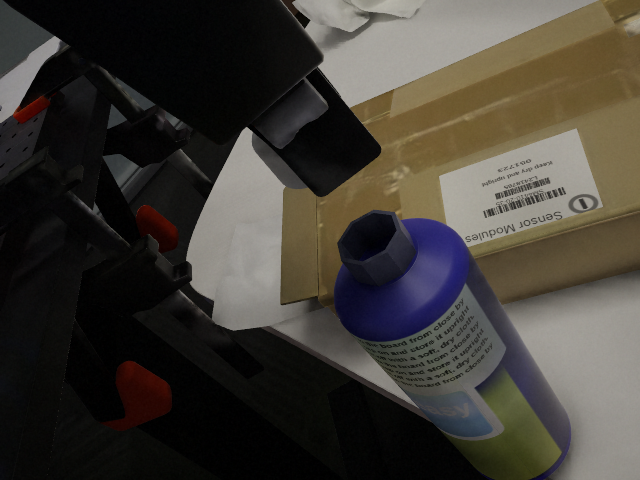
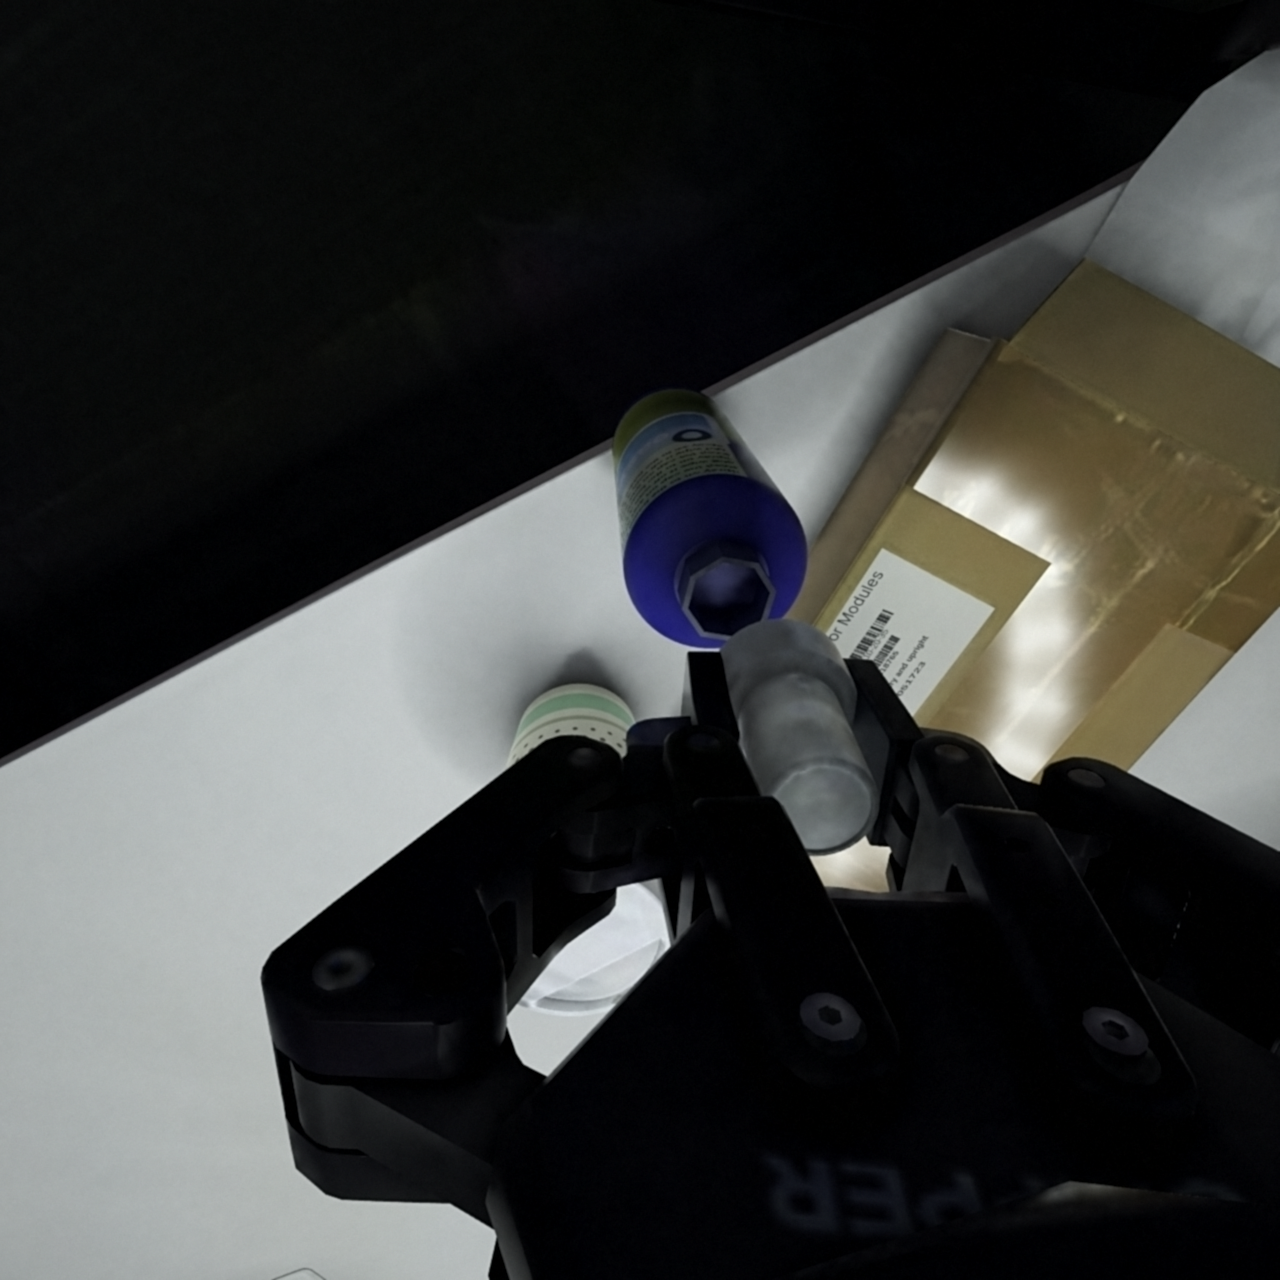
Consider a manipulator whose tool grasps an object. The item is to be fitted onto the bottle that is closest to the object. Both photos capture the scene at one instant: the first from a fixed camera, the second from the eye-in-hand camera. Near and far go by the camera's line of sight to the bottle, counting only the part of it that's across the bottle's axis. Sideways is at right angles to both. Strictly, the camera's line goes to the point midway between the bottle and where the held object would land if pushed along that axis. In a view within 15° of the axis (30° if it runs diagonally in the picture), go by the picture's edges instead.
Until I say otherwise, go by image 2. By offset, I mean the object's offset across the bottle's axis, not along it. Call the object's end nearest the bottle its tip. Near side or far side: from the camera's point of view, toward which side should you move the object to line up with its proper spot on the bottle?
Near side
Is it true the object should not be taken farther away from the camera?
Yes
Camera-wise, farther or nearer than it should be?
Farther
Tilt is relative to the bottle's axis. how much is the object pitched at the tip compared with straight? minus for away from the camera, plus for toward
-4.4°
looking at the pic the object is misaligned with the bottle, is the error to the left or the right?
to the right
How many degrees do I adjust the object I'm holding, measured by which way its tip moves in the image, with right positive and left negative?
-1.7°
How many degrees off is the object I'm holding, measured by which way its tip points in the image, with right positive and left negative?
1.7°
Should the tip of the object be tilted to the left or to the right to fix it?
The tip should be tilted to the left.
